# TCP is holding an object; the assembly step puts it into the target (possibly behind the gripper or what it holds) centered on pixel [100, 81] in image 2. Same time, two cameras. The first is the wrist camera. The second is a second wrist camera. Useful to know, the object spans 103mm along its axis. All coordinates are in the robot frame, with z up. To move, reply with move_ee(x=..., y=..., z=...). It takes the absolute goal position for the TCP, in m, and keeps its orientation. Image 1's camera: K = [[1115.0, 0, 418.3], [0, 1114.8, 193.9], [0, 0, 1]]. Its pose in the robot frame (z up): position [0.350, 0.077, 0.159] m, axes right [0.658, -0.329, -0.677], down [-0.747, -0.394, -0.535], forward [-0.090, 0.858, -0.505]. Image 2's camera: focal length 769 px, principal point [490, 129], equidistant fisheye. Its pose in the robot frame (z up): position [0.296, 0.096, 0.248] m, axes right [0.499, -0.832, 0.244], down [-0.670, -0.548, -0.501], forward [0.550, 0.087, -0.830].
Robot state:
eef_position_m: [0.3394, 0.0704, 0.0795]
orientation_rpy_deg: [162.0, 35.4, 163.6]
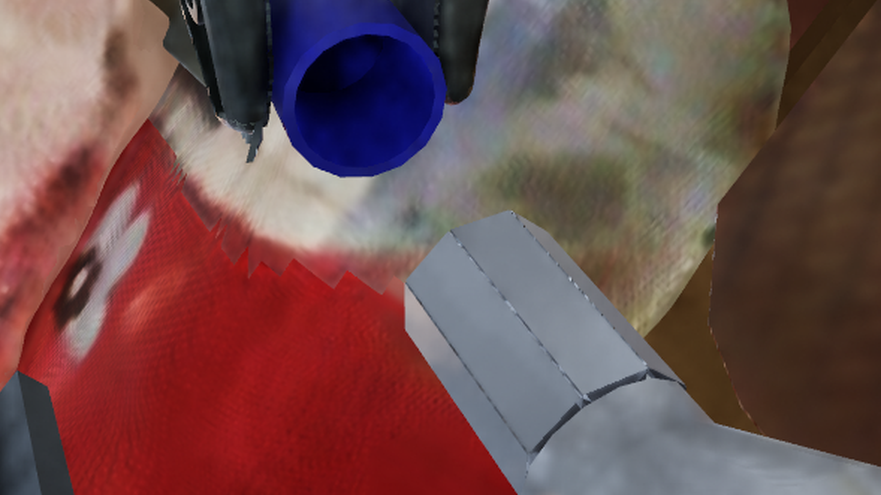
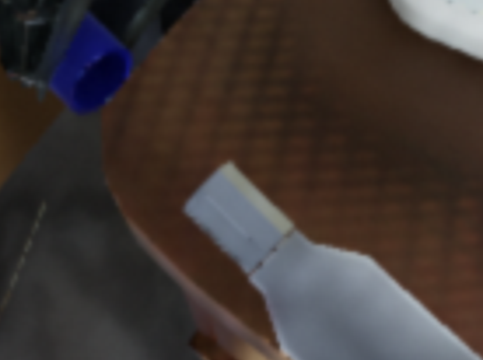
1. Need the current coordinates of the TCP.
[0.3394, 0.0704, 0.0795]
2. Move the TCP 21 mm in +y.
move_ee(x=0.3394, y=0.0914, z=0.0795)
